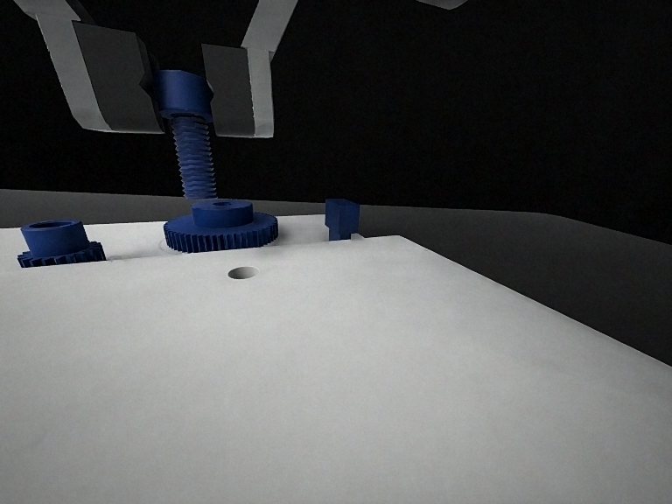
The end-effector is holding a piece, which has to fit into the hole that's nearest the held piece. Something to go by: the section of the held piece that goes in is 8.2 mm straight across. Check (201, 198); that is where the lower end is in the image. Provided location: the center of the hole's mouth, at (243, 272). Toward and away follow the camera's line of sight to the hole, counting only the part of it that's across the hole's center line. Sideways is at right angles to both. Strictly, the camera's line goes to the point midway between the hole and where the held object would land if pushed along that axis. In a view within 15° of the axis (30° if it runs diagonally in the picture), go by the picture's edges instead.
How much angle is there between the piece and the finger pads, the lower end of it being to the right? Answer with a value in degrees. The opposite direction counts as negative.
-1

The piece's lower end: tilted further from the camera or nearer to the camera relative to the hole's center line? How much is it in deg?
7 degrees nearer

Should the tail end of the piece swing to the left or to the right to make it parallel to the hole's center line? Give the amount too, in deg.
0 degrees
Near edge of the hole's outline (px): (245, 278)
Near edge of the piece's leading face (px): (200, 199)
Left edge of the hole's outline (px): (228, 274)
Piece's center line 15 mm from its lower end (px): (192, 140)
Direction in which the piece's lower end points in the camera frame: [0.02, 0.97, 0.25]
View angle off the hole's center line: 65 degrees
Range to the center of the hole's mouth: 8.2 cm
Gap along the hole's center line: 22.8 mm
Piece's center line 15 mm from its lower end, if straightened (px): (192, 139)
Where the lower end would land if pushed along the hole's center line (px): (213, 272)
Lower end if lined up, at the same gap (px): (236, 199)
